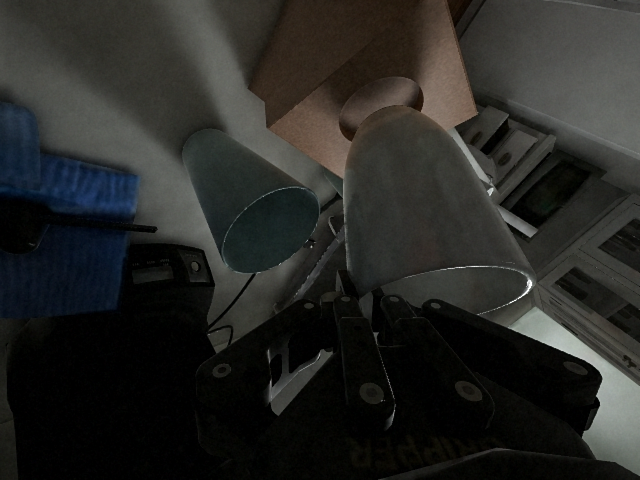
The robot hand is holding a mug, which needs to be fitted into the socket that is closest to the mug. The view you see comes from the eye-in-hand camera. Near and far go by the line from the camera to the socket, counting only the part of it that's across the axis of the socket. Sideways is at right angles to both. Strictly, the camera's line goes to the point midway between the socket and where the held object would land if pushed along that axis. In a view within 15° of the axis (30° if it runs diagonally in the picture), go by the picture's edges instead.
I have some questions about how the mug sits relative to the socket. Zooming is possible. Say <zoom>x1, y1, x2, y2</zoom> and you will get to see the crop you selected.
<zoom>160, 0, 540, 380</zoom>
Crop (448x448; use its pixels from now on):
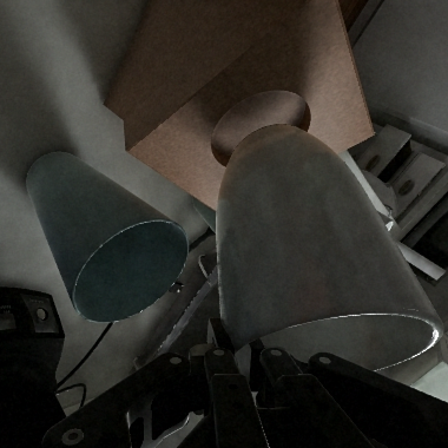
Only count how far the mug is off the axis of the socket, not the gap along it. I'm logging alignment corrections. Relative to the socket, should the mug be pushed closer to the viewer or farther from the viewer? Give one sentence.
It should be pushed closer to the viewer.
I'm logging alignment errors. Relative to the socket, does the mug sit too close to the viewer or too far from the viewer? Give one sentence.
It sits too far from the viewer.
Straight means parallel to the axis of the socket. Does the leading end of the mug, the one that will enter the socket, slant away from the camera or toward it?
away
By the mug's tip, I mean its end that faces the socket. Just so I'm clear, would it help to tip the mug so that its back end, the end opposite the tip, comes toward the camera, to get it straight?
No
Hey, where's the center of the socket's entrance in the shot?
x=259, y=136
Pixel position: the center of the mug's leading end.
x=269, y=164
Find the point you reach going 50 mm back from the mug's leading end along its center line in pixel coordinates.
x=283, y=212
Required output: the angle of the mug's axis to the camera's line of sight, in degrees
40°
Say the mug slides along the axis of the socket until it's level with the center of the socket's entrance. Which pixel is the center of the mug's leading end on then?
x=264, y=145
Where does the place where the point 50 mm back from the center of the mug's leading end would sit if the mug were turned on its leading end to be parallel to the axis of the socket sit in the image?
x=285, y=222
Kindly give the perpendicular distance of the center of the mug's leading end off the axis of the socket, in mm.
11 mm
